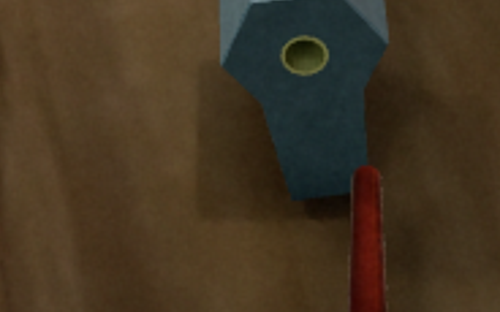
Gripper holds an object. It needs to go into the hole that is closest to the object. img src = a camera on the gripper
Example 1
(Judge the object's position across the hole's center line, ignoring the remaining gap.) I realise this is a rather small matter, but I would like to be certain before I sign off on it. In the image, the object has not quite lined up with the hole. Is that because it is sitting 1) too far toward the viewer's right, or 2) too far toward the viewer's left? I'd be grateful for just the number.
1
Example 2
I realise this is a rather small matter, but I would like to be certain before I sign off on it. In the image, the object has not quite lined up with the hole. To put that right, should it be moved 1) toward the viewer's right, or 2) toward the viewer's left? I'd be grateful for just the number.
2
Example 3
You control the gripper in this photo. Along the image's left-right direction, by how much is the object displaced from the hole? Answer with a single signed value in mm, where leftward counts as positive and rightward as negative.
-6.4 mm
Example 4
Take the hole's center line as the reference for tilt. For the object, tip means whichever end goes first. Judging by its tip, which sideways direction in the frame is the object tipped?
Right
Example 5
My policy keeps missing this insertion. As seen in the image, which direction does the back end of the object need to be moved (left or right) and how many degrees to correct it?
Right, 4.0 degrees
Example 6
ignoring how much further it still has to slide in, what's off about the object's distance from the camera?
it's too far
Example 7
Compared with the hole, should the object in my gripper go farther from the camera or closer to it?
It should go closer to the camera.
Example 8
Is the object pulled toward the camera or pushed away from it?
pushed
